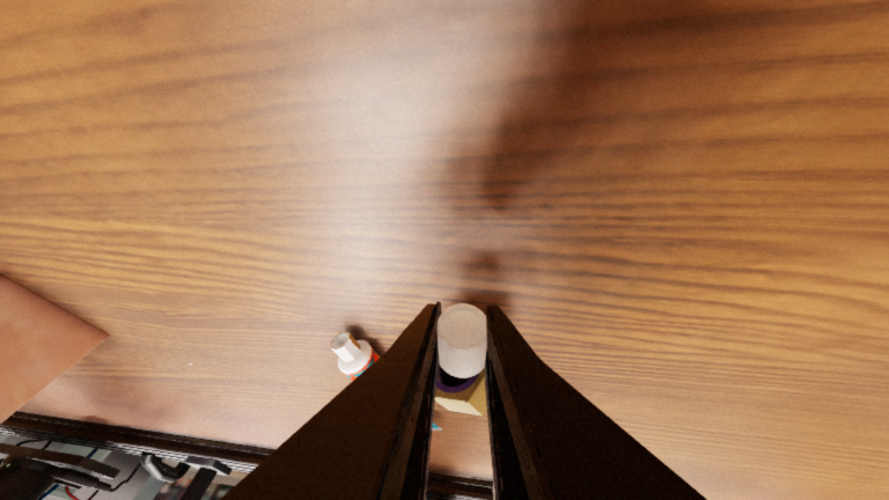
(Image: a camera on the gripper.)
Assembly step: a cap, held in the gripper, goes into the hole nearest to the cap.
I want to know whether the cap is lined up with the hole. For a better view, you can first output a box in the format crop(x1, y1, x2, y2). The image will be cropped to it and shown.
crop(400, 280, 580, 460)
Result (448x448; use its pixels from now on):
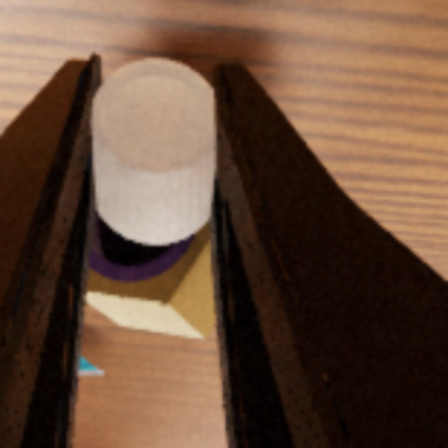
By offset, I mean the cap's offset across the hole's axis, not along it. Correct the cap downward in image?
No
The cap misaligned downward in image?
Yes
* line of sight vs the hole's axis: 24.0°
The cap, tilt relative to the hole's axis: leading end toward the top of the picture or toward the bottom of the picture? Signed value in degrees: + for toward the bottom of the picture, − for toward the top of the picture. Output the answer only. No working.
5.4
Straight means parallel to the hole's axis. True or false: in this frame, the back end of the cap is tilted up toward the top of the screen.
True
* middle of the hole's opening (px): [132, 204]
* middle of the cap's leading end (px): [154, 178]
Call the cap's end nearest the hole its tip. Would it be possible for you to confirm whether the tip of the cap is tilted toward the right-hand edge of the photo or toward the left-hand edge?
It is tilted toward the left-hand edge.
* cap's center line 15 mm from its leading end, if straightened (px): [122, 134]
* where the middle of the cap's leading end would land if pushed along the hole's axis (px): [186, 223]
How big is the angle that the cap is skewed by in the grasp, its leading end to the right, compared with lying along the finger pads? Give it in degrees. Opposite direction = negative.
-1.1
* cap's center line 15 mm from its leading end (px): [155, 121]
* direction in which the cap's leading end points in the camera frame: [0.03, 0.72, 0.69]
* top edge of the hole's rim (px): [131, 150]
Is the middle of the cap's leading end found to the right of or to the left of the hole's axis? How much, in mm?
right, 8.8 mm
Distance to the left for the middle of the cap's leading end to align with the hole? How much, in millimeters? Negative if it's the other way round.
8.8
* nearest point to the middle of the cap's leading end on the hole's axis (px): [93, 159]
